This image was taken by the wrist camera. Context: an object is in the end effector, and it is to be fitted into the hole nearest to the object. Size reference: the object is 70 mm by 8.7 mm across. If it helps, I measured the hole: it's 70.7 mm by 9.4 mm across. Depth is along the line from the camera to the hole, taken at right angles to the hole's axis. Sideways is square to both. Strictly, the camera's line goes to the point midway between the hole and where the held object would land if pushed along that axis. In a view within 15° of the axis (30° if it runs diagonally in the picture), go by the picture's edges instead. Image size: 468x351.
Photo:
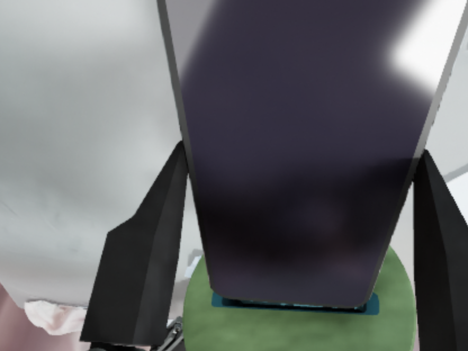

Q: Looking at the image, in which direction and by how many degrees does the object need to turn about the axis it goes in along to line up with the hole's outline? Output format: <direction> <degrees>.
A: clockwise 2.4
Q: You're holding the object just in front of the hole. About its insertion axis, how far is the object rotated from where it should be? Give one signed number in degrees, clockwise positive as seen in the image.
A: -2.4°
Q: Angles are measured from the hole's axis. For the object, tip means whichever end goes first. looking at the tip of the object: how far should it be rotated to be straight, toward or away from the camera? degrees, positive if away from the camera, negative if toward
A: +12.0°
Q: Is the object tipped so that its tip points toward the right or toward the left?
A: Its tip points toward the left.
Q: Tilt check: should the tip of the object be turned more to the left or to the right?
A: right
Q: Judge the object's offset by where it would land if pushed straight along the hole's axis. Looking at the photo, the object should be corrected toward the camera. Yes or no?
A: No
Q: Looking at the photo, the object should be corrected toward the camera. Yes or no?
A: No
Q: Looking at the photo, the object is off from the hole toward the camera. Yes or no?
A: Yes
